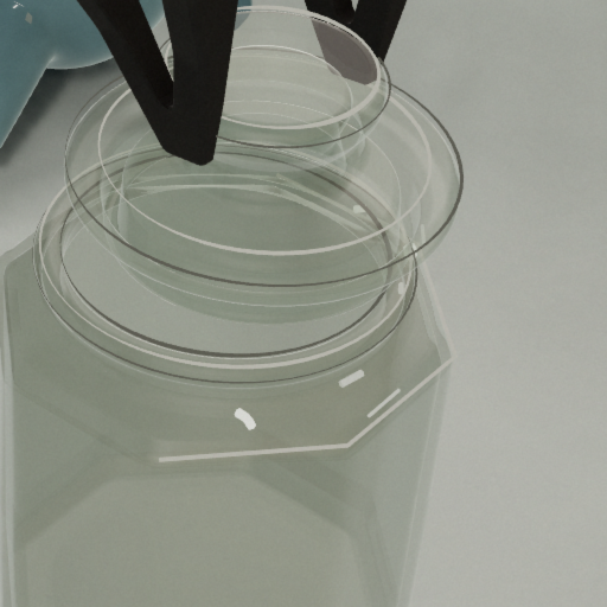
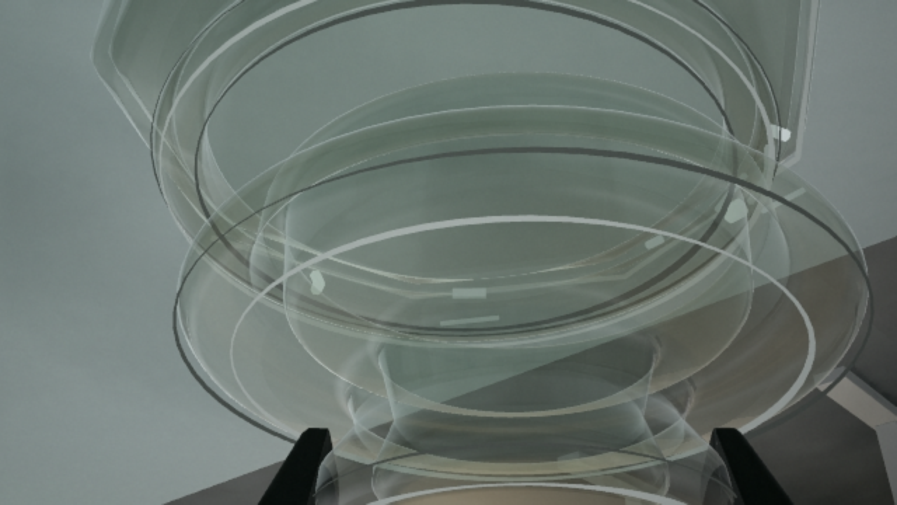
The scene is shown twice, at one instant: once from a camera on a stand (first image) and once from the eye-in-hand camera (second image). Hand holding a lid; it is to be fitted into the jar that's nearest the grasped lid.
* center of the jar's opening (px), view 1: [224, 247]
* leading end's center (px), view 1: [258, 228]
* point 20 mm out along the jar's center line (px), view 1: [230, 182]
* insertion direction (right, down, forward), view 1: [-0.09, 0.77, 0.63]
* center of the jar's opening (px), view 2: [462, 202]
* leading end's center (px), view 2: [513, 237]
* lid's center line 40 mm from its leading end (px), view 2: [519, 487]
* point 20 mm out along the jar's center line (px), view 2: [463, 314]
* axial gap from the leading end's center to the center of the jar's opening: 4.6 mm
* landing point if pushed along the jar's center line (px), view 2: [512, 213]
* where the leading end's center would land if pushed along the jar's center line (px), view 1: [256, 242]
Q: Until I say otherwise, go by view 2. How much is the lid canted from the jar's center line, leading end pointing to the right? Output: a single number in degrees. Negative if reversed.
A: 0.9
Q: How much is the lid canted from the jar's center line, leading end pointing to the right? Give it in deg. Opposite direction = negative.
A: 0.9
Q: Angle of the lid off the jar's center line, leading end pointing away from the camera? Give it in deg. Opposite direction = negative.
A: -0.9
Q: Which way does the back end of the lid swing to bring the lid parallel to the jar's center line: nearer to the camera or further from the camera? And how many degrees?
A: nearer, 0.9°
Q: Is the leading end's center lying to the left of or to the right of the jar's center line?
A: right
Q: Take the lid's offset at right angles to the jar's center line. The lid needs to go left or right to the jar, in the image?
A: Left
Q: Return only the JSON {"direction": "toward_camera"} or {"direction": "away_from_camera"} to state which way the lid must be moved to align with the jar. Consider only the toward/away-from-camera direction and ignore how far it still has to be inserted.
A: {"direction": "toward_camera"}
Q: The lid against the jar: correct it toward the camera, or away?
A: toward the camera
